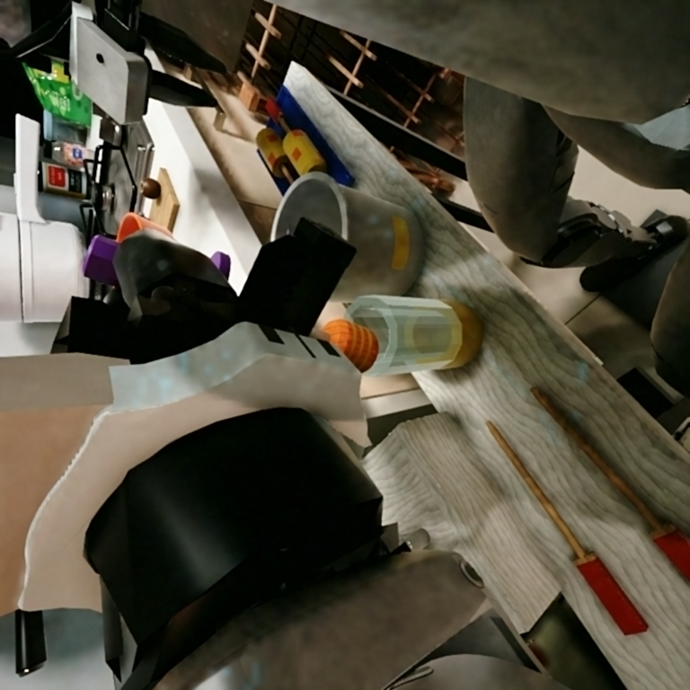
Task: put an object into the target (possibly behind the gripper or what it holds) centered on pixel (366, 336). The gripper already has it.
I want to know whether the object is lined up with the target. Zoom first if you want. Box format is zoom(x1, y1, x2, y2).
zoom(280, 250, 440, 410)
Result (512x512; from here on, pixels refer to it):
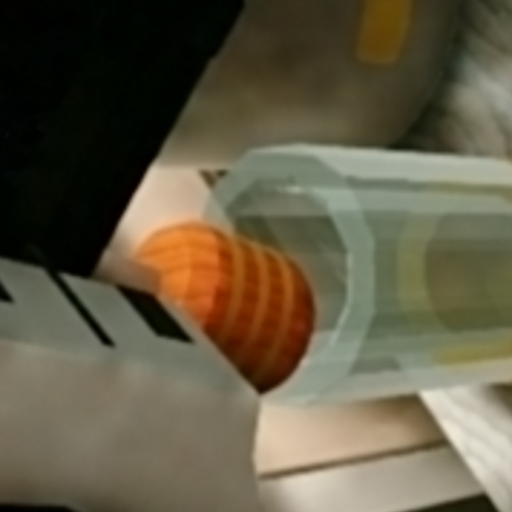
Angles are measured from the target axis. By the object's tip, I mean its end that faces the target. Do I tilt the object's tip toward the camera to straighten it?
No.
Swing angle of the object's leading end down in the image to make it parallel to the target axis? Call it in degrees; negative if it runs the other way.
-19.0
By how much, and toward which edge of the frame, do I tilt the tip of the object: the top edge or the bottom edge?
19.0° toward the top edge
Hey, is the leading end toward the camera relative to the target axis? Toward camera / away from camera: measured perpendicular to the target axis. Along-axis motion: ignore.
Yes
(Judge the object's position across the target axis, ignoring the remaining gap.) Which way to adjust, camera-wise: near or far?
Far.
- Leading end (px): (275, 333)
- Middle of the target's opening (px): (275, 276)
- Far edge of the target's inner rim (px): (210, 281)
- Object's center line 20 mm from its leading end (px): (180, 299)
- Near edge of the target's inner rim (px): (349, 271)
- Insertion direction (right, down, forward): [0.75, -0.04, 0.66]
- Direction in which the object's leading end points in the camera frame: [0.80, 0.29, 0.53]
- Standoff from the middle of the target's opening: 6 mm
